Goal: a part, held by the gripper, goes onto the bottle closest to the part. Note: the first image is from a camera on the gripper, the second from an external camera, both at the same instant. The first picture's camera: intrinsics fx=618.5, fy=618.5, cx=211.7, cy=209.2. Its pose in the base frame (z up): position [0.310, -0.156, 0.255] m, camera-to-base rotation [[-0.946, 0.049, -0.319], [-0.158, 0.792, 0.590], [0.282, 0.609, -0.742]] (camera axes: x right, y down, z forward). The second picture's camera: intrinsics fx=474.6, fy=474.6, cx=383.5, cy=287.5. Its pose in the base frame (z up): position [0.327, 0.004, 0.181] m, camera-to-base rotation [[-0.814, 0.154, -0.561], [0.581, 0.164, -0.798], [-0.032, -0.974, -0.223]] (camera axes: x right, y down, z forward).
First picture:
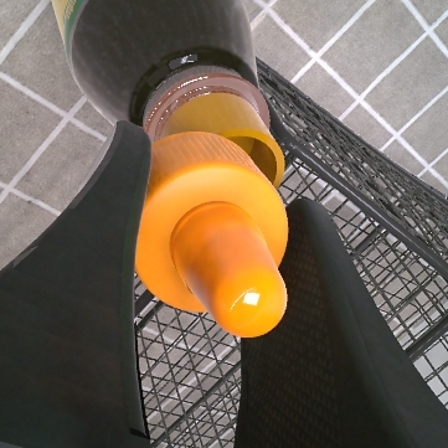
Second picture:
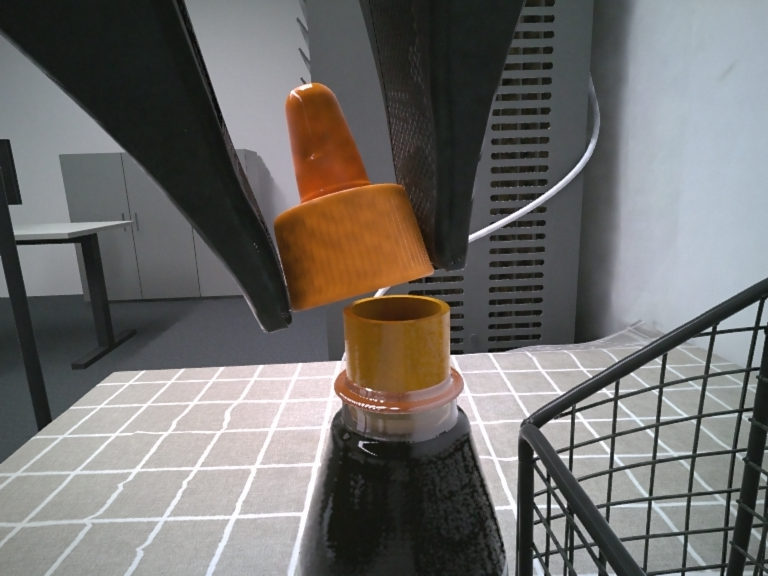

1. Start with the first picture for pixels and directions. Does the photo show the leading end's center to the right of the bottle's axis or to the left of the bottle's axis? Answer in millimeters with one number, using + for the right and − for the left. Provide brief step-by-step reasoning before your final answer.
Leading end at [190, 205], bottle at [231, 178]
Gap along the axis ≈ 5.8 mm
Pushed straight on, it lands at [183, 189]
Its miss has a component of 47.7 px to the left
Scale that way ≈ 4.61 px/mm
Offset = 47.7 / 4.61 = 10.3 mm
Answer: -10.3

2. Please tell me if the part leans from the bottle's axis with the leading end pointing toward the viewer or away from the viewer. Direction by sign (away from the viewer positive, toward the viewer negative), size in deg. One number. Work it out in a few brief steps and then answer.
Leading end at [190, 205]
30 mm back along its center line: [229, 266]
If it were straight, that would be at [234, 310]
The difference has a component of 35.2 px toward the viewer
At about 3.89 px/mm, that's 35.2 / 3.89 = 9.0 mm
Its tail end leans asin(9.0 / 30) = 17° that way, so its leading end points away from the viewer
Answer: 17

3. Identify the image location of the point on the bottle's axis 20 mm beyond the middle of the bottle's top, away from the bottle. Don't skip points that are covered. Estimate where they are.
[262, 236]

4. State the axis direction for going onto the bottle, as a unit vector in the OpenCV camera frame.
[-0.28, -0.61, 0.74]

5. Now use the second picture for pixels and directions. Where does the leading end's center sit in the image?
[364, 293]

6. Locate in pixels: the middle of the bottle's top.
[396, 307]

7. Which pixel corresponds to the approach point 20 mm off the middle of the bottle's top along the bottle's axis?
[394, 222]

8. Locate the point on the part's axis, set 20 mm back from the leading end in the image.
[339, 204]

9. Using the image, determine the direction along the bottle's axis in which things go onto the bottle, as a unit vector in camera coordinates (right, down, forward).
[0.03, 0.97, 0.22]

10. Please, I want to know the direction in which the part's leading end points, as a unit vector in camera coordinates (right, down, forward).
[0.27, 0.96, 0.01]

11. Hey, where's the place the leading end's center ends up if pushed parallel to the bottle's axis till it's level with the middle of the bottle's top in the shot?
[365, 318]

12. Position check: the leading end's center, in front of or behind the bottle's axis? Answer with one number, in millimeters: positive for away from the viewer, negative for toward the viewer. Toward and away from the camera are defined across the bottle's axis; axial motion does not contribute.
-8.0

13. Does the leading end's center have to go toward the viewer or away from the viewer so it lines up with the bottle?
Away
